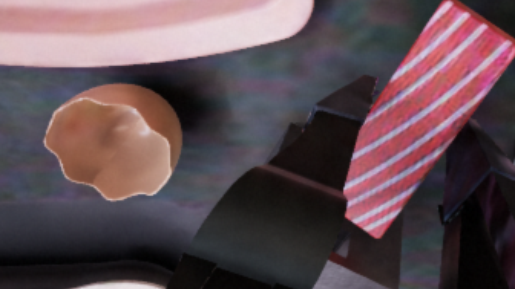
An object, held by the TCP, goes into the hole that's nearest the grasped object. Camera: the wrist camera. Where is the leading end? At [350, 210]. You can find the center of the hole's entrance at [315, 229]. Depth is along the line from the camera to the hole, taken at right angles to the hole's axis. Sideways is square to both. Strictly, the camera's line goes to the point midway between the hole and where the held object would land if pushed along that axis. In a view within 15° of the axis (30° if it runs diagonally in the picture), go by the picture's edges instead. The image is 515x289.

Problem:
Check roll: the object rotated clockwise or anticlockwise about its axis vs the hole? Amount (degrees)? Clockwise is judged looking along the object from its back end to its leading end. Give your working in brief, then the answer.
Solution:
Across its leading end, its midline runs from [319, 188] to [382, 233]
Matched to the hole, that would run from [316, 194] to [383, 227]
So it's rolled about 15° clockwise
=> clockwise, 15°
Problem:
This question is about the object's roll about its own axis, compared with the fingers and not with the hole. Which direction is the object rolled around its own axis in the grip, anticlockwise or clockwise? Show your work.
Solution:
Across its leading end, its midline runs from [319, 188] to [382, 233]
Square in the fingers, that would run from [316, 195] to [383, 225]
So it's rolled about 18° clockwise
=> clockwise
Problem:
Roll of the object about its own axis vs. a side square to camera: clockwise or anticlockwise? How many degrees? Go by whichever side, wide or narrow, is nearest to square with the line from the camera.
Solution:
anticlockwise, 2°
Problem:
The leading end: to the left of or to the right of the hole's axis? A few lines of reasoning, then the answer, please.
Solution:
Leading end at [350, 210], hole at [315, 229]
Gap along the axis ≈ 12.6 mm
Pushed straight in, it lands at [331, 234]
Its miss has a component of 16.1 px to the right
Scale that way ≈ 3.04 px/mm
Offset = 16.1 / 3.04 = 5.3 mm
=> right
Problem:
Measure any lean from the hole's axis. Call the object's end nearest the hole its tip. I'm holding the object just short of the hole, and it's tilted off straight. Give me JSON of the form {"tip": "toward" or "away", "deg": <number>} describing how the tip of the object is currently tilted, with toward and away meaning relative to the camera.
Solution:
{"tip": "toward", "deg": 8}
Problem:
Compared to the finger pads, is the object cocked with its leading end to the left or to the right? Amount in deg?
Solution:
left, 6°
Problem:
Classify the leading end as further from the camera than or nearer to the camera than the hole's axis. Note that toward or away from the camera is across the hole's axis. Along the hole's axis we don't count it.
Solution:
further
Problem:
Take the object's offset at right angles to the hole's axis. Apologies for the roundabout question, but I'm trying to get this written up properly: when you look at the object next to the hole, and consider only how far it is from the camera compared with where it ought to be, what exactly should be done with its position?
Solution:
Move it closer to the camera
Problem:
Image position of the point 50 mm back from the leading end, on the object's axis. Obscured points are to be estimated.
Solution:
[435, 88]
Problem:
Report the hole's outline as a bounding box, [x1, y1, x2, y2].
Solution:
[275, 200, 351, 258]
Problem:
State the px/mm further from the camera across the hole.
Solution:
2.3
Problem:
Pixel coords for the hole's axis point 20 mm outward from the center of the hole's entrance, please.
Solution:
[345, 190]
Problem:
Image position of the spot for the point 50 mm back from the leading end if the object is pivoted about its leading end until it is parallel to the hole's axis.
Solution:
[438, 101]
